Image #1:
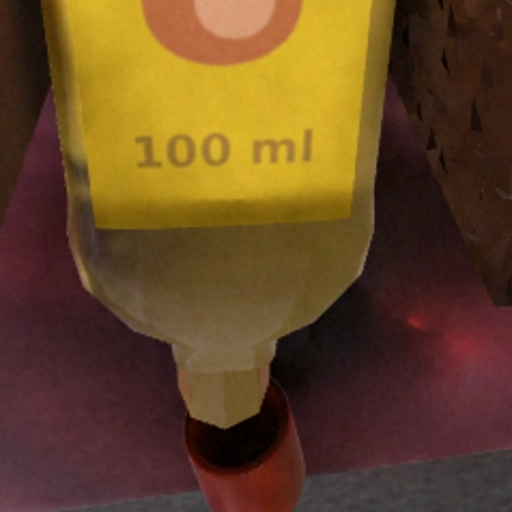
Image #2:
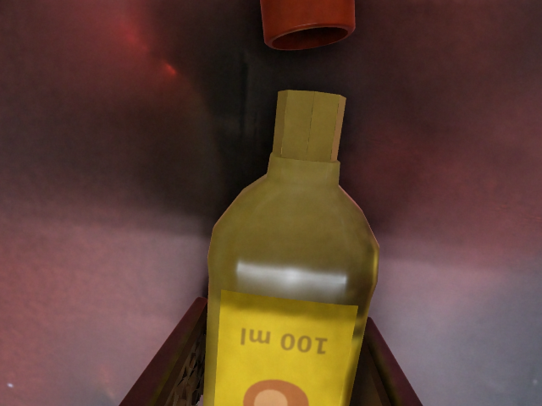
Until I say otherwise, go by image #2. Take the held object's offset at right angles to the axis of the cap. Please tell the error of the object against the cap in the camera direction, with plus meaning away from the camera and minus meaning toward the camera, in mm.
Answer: -1.5 mm
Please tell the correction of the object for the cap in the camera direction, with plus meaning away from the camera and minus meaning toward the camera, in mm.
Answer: +1.5 mm
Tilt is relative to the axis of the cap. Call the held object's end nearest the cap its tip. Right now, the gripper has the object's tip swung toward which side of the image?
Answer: Right
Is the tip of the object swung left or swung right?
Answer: It's swung right.
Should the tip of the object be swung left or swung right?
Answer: It should be swung left.
